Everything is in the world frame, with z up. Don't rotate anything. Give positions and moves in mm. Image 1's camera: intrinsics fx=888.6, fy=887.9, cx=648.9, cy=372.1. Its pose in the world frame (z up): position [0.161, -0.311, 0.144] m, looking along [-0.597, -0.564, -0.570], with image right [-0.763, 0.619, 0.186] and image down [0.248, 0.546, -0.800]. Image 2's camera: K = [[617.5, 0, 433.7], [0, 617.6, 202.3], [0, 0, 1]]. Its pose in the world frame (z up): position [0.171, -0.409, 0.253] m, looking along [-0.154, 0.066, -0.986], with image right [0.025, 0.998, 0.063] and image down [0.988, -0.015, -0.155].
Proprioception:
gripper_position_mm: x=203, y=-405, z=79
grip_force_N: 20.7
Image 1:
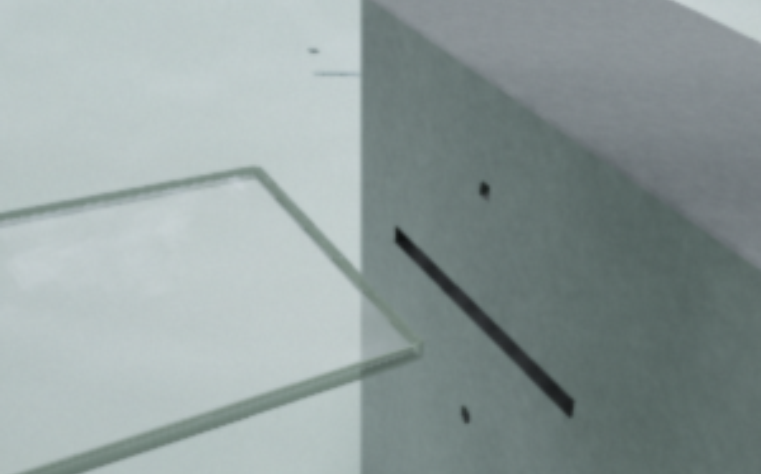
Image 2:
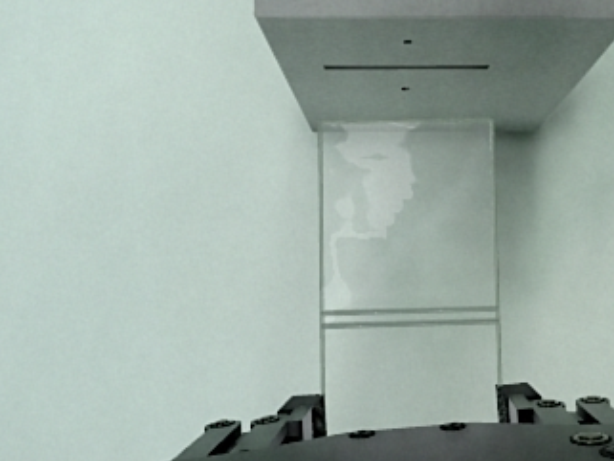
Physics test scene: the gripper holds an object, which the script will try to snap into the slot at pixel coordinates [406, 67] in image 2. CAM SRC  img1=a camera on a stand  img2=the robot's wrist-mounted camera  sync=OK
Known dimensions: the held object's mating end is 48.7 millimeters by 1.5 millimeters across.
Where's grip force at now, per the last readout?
20.7 N
